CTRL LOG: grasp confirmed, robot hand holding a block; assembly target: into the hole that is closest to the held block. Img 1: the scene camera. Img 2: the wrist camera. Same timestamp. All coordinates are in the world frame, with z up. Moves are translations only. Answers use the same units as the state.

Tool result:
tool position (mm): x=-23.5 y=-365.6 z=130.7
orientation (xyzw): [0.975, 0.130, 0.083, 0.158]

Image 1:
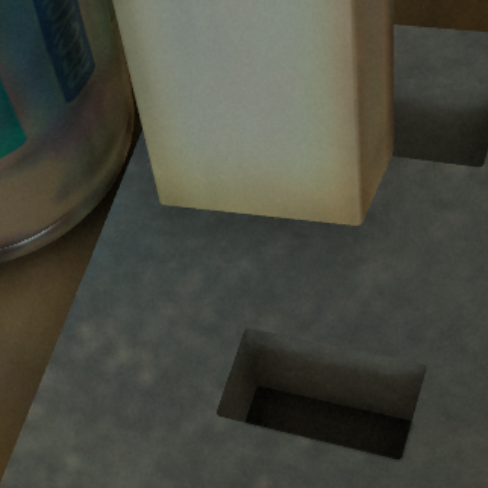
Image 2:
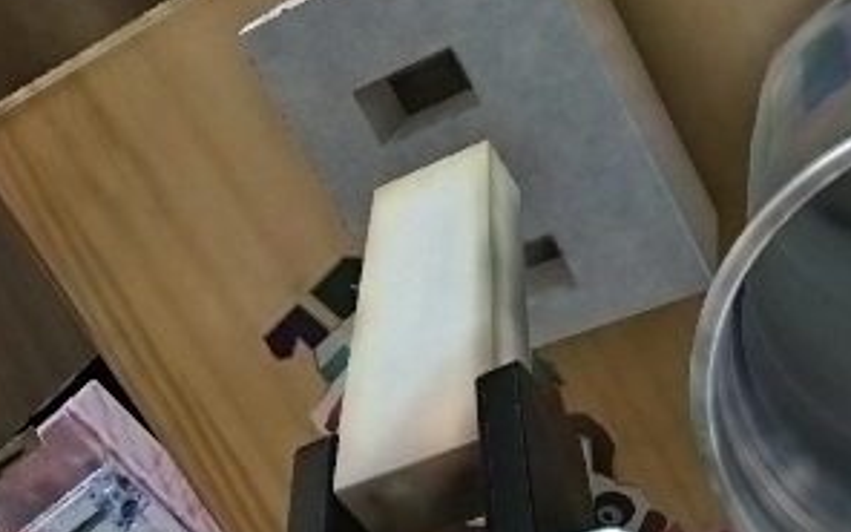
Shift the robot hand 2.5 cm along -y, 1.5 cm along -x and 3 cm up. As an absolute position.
x=-38.5 y=-390.6 z=160.7
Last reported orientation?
[0.975, 0.130, 0.083, 0.158]
